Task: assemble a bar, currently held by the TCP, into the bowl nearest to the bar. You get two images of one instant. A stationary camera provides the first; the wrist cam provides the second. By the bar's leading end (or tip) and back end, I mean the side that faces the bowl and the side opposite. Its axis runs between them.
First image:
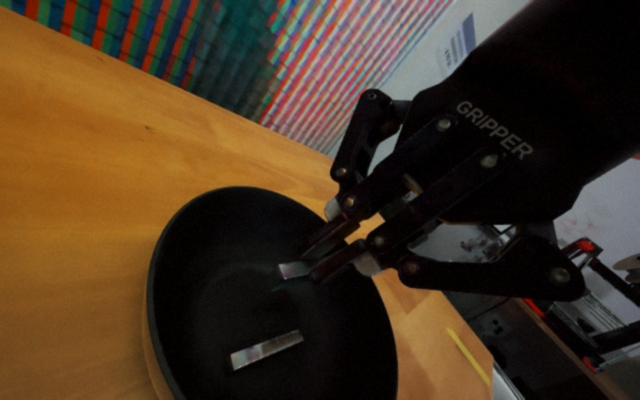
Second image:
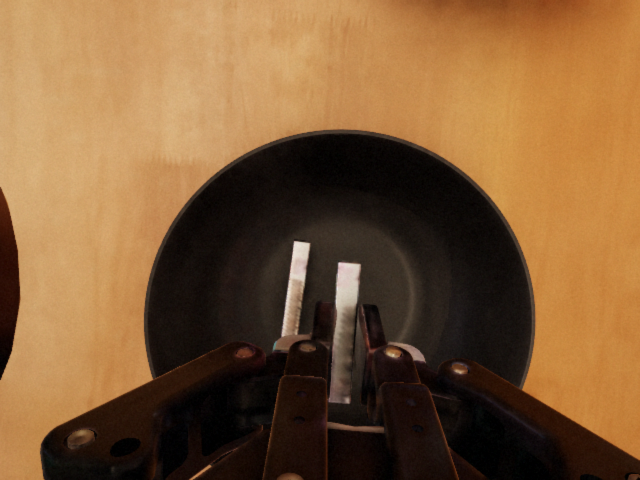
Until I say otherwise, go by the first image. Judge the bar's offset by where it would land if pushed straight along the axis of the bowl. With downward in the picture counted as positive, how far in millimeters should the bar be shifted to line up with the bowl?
+1 mm

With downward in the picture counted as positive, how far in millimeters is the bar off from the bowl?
-1 mm

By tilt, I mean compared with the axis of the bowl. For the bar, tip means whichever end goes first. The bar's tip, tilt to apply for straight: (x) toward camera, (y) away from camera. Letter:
x

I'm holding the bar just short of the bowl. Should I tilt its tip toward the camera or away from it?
Toward the camera.

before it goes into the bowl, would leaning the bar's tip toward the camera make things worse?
no

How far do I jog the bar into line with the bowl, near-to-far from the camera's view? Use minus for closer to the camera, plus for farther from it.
+1 mm

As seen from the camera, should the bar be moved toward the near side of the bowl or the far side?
far

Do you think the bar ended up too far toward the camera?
Yes
